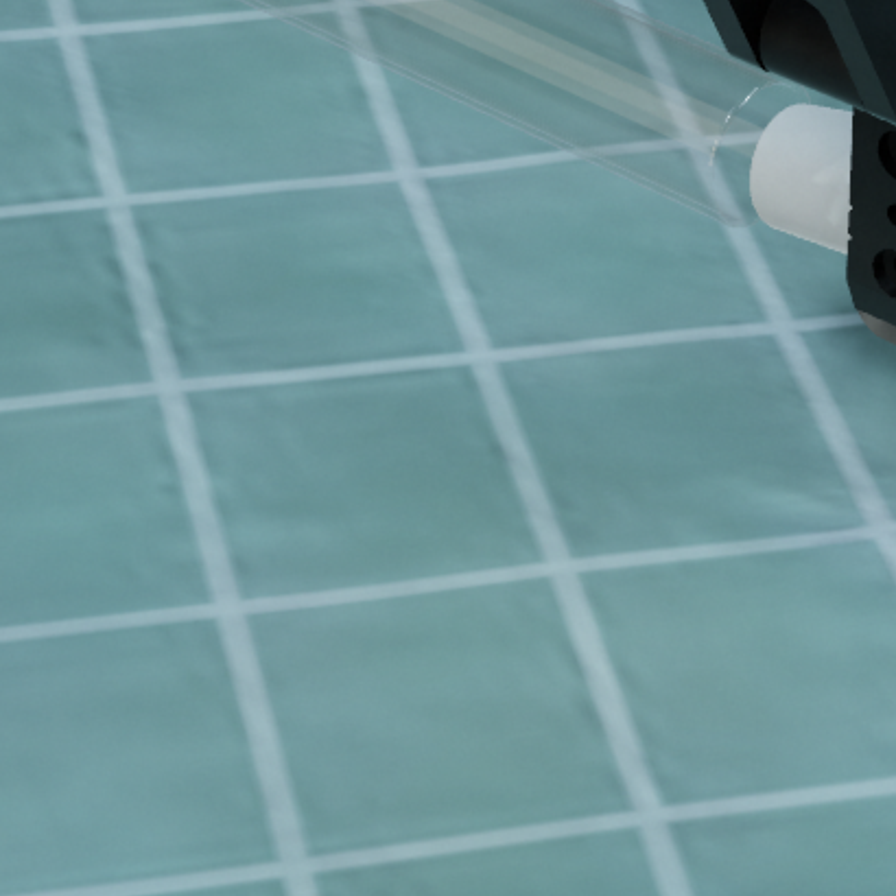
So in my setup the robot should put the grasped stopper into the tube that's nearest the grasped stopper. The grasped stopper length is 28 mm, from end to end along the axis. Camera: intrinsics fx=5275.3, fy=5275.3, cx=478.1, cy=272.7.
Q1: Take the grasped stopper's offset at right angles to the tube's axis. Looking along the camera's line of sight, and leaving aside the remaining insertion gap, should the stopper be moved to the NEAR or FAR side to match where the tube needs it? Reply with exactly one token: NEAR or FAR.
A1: NEAR
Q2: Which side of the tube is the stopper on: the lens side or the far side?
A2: the far side
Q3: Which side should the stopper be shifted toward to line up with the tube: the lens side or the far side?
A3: the lens side
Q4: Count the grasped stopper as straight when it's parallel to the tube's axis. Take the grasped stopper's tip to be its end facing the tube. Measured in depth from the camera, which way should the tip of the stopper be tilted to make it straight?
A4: Toward the camera
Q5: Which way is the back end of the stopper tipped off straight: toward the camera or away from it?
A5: The back end is tipped toward the camera.
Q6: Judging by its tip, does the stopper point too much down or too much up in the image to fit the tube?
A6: down
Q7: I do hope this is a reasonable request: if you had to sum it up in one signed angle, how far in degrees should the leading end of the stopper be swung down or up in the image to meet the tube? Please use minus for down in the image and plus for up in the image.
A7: +7°
